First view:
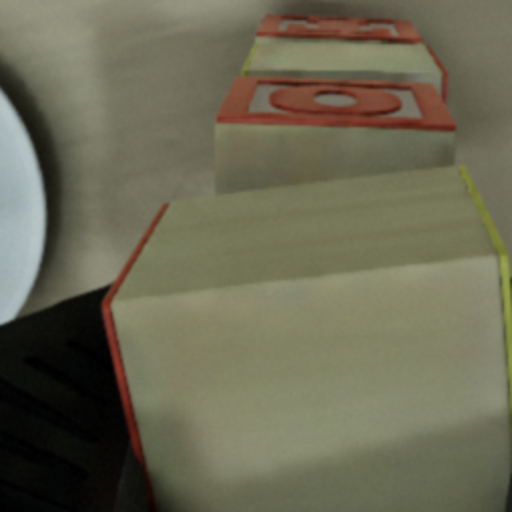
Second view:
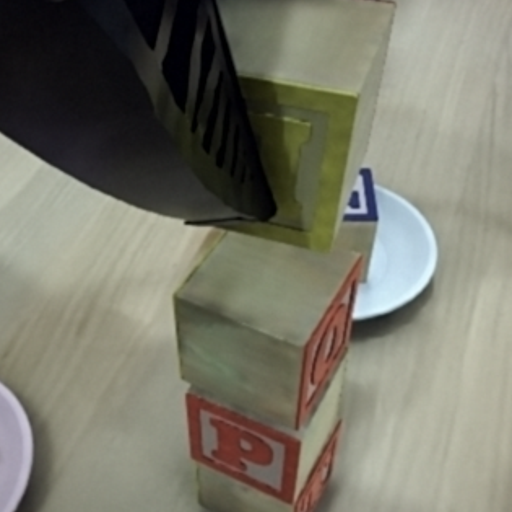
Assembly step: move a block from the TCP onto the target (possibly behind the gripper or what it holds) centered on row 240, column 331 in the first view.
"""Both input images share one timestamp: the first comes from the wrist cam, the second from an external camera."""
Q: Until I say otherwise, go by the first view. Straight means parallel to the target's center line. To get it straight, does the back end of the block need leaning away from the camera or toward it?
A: Away from the camera

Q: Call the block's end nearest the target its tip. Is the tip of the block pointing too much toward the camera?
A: No

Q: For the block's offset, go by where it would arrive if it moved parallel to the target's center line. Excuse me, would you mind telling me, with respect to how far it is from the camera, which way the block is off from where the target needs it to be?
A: Too far from the camera

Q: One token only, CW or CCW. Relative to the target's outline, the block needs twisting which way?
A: CW

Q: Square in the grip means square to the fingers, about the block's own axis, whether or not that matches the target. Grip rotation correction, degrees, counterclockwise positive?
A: -7°
